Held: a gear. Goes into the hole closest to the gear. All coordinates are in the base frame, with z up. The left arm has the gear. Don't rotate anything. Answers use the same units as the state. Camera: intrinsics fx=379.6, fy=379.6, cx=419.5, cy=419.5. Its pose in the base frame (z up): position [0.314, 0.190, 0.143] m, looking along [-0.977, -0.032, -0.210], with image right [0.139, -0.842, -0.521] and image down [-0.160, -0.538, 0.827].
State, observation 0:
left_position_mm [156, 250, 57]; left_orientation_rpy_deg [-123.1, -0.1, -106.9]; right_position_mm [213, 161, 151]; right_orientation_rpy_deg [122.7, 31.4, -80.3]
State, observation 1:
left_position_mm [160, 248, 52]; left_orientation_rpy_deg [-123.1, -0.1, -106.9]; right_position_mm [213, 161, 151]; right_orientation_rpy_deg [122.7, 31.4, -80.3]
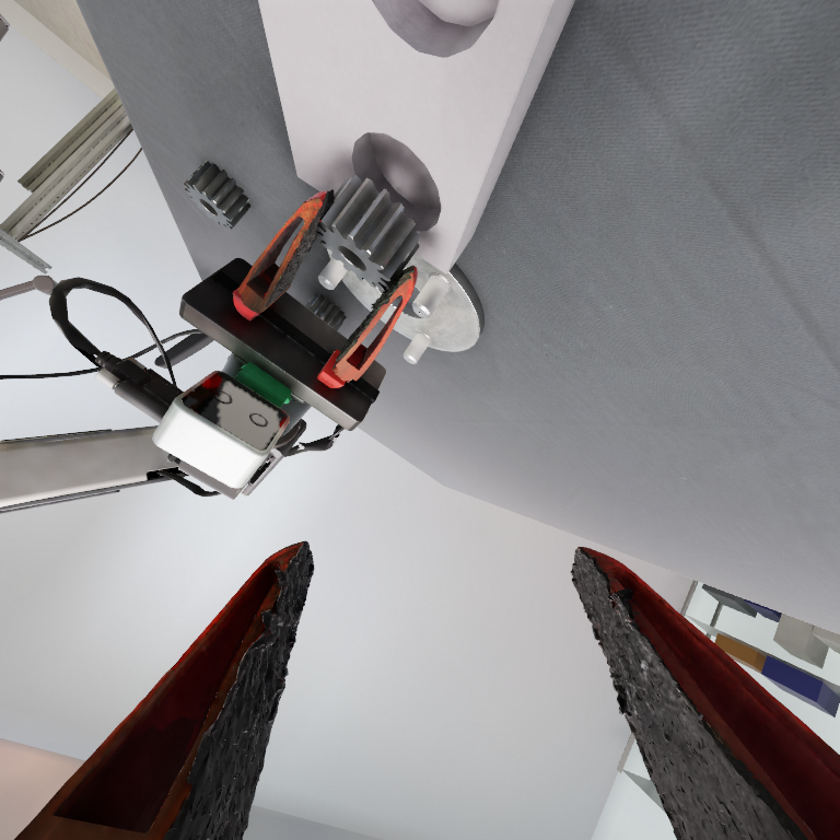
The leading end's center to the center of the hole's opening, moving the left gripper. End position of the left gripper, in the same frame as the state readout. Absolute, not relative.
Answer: [170, 247, 44]

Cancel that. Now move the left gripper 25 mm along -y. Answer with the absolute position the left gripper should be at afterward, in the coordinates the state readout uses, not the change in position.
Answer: [160, 223, 52]

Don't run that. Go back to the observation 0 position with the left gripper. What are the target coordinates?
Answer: [156, 250, 57]
